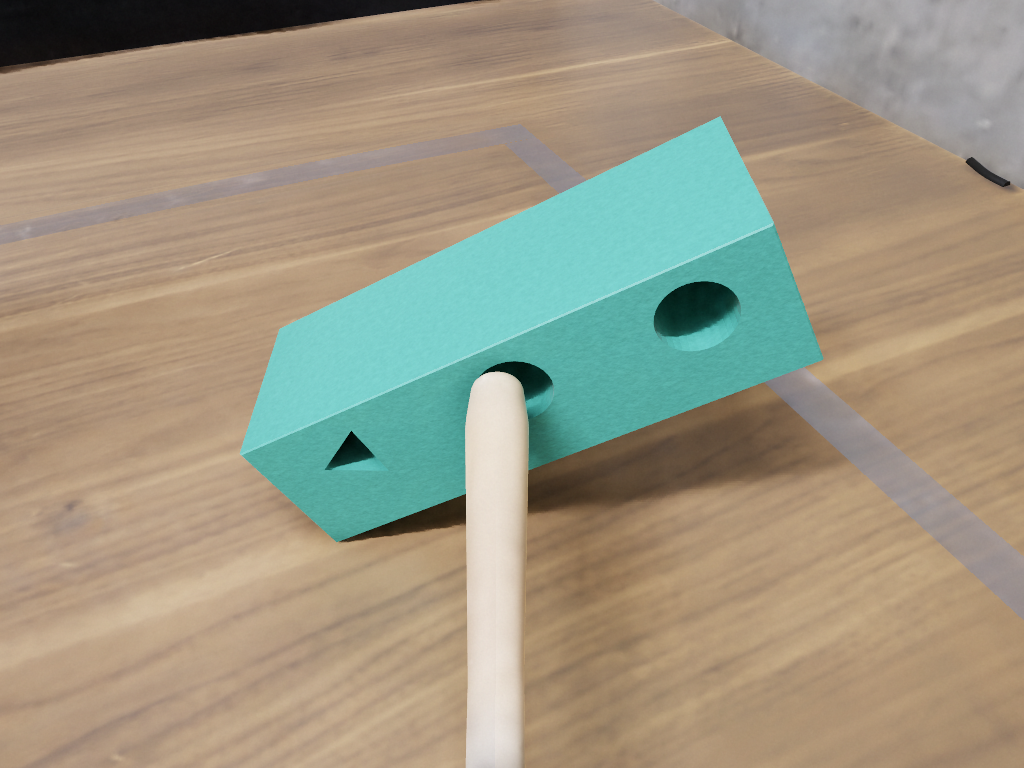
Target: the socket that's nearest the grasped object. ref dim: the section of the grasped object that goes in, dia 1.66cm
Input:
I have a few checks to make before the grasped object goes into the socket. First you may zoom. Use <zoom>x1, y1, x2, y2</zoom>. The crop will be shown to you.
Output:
<zoom>370, 270, 670, 570</zoom>
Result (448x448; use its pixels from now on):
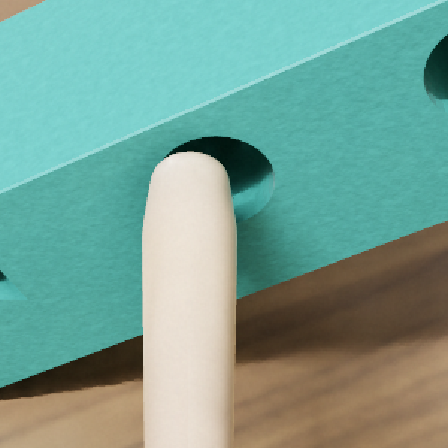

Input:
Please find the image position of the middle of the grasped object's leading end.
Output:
(190, 167)

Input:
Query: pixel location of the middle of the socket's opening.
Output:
(215, 182)

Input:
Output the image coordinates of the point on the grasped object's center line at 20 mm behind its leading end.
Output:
(189, 260)

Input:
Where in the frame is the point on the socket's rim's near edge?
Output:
(214, 136)

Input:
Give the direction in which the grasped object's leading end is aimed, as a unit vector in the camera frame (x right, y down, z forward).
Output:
[-0.01, -0.80, 0.60]

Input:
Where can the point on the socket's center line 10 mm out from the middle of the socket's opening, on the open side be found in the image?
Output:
(216, 219)

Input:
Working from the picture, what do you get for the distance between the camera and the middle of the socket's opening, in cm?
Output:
22.9 cm

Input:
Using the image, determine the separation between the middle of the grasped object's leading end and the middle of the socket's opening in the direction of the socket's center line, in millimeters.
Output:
1.9

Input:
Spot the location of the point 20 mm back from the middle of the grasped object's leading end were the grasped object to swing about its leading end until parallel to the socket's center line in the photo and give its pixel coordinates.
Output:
(190, 245)

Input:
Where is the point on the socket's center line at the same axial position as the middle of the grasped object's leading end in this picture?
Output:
(215, 189)

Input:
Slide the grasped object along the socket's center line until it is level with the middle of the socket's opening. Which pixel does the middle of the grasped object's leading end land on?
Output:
(190, 160)

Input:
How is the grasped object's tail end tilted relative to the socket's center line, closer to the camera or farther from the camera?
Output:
farther

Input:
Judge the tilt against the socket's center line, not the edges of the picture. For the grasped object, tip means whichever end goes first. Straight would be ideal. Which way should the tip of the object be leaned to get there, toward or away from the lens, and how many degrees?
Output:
Away from the lens, 12.0°

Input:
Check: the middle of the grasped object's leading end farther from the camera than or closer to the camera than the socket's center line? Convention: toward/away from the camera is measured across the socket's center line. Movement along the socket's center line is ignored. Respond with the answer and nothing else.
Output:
closer

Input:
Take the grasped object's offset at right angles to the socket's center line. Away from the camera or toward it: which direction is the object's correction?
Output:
Away from the camera.

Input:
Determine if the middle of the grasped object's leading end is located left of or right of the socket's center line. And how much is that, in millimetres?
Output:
4.5 mm left

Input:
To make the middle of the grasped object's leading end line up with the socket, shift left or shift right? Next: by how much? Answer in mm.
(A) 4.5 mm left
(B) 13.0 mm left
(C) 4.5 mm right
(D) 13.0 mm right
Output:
C

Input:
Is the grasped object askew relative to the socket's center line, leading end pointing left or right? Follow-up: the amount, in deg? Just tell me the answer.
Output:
0.7° right
